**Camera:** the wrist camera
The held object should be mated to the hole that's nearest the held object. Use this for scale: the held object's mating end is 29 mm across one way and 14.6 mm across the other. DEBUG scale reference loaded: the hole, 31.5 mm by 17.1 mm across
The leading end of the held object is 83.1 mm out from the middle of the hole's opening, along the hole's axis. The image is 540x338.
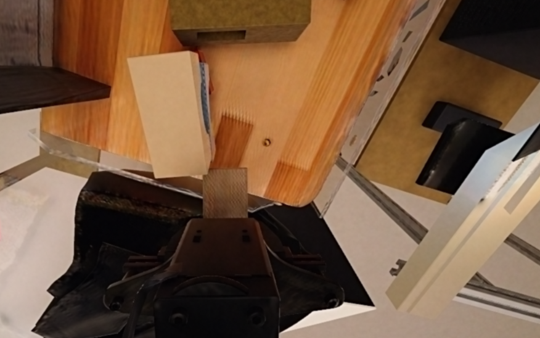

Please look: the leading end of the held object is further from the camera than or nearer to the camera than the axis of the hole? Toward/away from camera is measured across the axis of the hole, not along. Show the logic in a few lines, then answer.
Leading end at [225, 167], hole at [220, 36]
Gap along the axis ≈ 83.1 mm
Pushed straight in, it lands at [219, 32]
Its miss has a component of 3.7 px nearer to the camera
Scale that way ≈ 0.56 px/mm
Offset = 3.7 / 0.56 = 6.6 mm
=> Nearer
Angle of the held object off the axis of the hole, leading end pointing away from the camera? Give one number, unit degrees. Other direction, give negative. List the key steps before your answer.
If it were straight, the held object would be seen about 101° from end-on
It's seen about 91° from end-on
Its rear end leans 101 - 91 = 10° nearer to the camera, so its leading end points further from the camera
=> 10
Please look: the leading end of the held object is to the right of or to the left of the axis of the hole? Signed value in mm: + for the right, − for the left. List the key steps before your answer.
Leading end at [225, 167], hole at [220, 36]
Gap along the axis ≈ 83.1 mm
Pushed straight in, it lands at [219, 32]
Its miss has a component of 0.3 px to the left
Scale that way ≈ 1.62 px/mm
Offset = 0.3 / 1.62 = 0.2 mm
=> -0.2
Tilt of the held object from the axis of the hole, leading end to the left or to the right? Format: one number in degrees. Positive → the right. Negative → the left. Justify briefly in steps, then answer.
Leading end at [225, 167]
30 mm back along its center line: [225, 212]
If it were straight, that would be at [226, 210]
The difference has a component of 0.9 px to the left
At about 1.46 px/mm, that's 0.9 / 1.46 = 0.6 mm
Its rear end leans asin(0.6 / 30) = 1° that way, so its leading end points to the right
=> 1
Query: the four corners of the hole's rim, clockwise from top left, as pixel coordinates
[193, 32], [246, 30], [244, 39], [197, 41]
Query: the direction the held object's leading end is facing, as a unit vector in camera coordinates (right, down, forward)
[-0.02, -1.00, -0.04]
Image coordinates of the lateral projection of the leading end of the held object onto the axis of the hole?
[225, 166]
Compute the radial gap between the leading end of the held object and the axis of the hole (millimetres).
6.7
